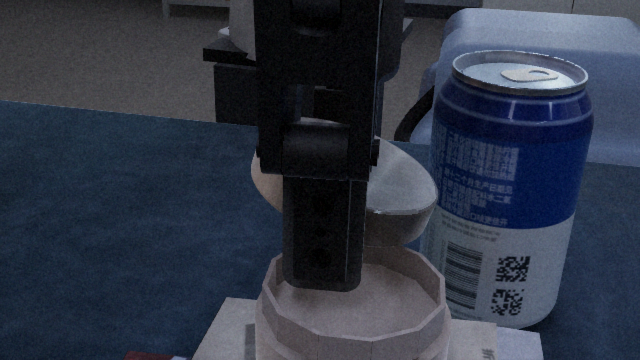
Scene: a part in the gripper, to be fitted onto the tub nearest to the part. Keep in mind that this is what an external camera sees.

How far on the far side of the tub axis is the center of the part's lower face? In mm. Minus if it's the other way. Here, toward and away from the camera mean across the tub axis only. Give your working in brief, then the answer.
Leading end at (338, 194), tub at (355, 280)
Gap along the axis ≈ 10.2 mm
Pushed straight on, it lands at (337, 222)
Its miss has a component of 57.4 px away from the camera
Scale that way ≈ 1.74 px/mm
Offset = 57.4 / 1.74 = 33.0 mm
So: 33.0

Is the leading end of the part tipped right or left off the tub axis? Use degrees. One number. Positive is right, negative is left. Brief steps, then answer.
Leading end at (338, 194)
10 mm back along its center line: (348, 167)
If it were straight, that would be at (339, 165)
The difference has a component of 9.2 px right
At about 3.21 px/mm, that's 9.2 / 3.21 = 2.9 mm
Its top leans asin(2.9 / 10) = 17° that way, so its leading end points left
So: -17

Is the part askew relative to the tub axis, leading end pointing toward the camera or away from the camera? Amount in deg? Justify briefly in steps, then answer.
Leading end at (338, 194)
10 mm back along its center line: (348, 167)
If it were straight, that would be at (339, 165)
The difference has a component of 0.0 px toward the camera
At about 1.35 px/mm, that's 0.0 / 1.35 = 0.0 mm
Its top leans asin(0.0 / 10) = 0° that way
So: 0 degrees
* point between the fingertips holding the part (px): (333, 222)
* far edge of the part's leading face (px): (341, 156)
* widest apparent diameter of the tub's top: 184 px
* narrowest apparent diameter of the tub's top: 104 px
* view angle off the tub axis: 56 degrees
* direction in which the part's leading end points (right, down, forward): [-0.31, 0.85, 0.44]
